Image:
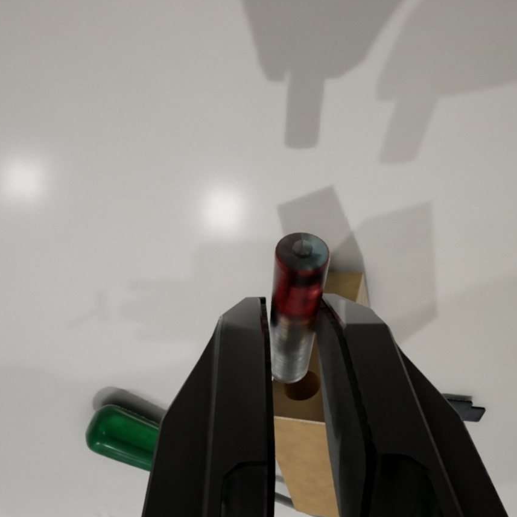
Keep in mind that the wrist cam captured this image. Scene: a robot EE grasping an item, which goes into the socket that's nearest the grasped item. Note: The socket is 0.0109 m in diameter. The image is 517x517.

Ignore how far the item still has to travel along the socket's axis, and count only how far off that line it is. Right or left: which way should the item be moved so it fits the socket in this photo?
right
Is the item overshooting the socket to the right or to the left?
left
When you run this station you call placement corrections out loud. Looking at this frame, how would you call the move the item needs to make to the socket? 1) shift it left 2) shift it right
2
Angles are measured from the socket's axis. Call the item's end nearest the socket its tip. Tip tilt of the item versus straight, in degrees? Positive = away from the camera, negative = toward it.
+17°
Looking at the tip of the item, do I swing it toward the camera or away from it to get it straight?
Toward
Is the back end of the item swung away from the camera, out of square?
No
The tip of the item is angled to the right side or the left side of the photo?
It is angled to the left side.
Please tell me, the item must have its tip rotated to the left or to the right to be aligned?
To the right.
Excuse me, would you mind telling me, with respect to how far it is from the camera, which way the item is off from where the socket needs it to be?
Too near the camera
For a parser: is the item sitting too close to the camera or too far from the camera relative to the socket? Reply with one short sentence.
It is too close to the camera.
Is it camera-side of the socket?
Yes.
